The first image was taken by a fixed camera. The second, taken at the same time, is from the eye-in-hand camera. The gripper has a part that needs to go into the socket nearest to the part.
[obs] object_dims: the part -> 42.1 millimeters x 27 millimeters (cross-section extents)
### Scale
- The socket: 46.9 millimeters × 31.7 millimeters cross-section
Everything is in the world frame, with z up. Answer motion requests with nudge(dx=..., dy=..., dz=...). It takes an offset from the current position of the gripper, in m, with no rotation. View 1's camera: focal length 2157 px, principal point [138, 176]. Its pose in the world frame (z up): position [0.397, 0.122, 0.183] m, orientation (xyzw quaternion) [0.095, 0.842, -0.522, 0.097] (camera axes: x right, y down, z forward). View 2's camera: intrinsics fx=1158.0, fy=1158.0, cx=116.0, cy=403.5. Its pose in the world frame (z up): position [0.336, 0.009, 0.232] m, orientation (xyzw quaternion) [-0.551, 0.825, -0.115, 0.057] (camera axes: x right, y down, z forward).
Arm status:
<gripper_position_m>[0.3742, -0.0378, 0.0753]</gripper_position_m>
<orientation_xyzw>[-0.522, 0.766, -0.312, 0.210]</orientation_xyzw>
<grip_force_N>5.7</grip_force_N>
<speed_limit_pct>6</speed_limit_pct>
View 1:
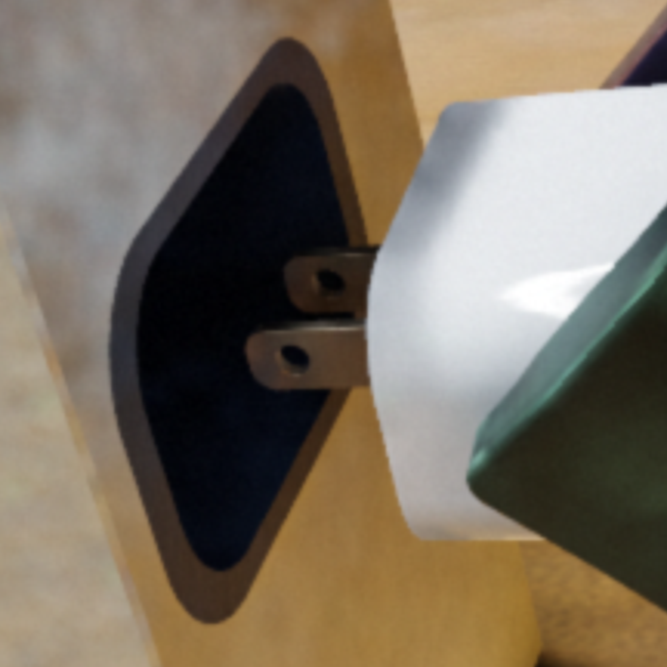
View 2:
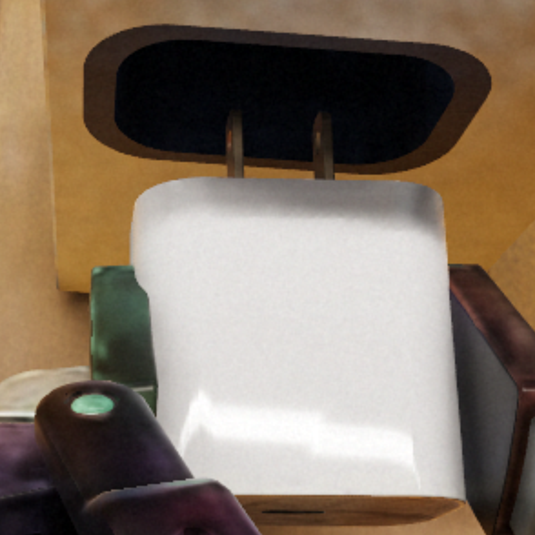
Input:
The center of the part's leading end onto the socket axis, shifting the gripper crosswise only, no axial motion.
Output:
nudge(dx=0.0000, dy=0.0001, dz=0.0004)

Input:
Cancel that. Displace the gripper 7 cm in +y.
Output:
nudge(dx=0.0000, dy=0.0700, dz=0.0000)

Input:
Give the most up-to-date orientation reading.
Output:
[-0.522, 0.766, -0.312, 0.210]
